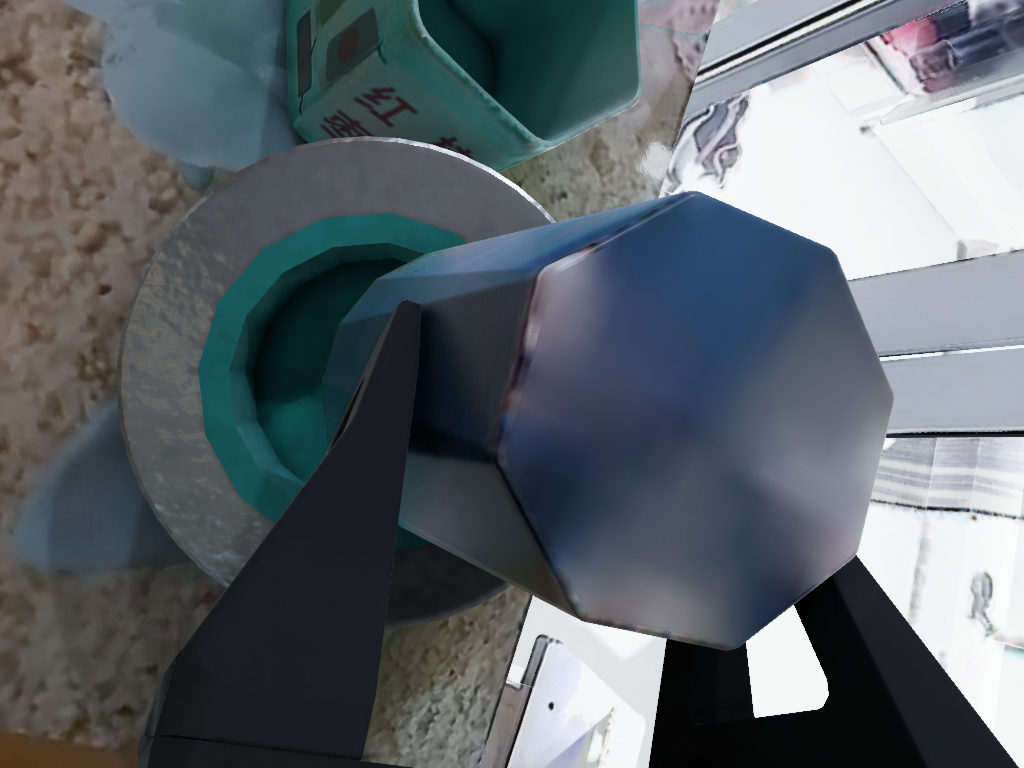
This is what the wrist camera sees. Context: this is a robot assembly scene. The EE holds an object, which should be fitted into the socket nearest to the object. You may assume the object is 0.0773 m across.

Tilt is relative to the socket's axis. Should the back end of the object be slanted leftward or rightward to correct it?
It should be slanted leftward.
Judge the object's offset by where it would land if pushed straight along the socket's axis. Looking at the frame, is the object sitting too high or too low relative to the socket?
Too low
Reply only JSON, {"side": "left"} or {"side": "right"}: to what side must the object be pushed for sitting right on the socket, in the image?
{"side": "left"}
